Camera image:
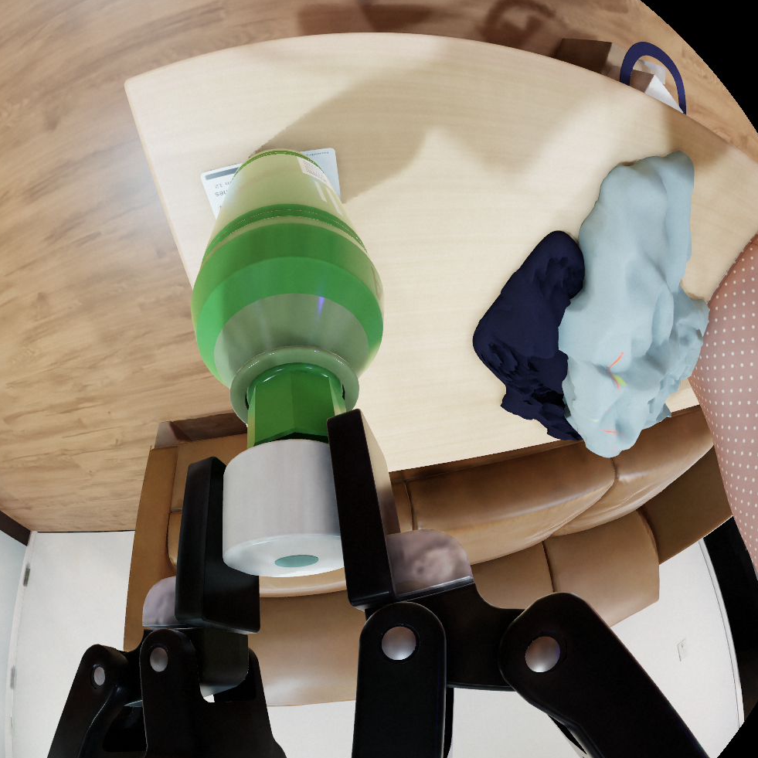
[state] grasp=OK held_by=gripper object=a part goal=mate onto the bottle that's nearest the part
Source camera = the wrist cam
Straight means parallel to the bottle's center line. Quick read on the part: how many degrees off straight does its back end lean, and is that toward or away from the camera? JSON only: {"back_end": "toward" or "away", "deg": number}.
{"back_end": "away", "deg": 2}

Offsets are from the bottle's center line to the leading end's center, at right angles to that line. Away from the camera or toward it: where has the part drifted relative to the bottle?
Away from it

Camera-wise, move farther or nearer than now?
Nearer

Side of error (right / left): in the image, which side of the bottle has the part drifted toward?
Left
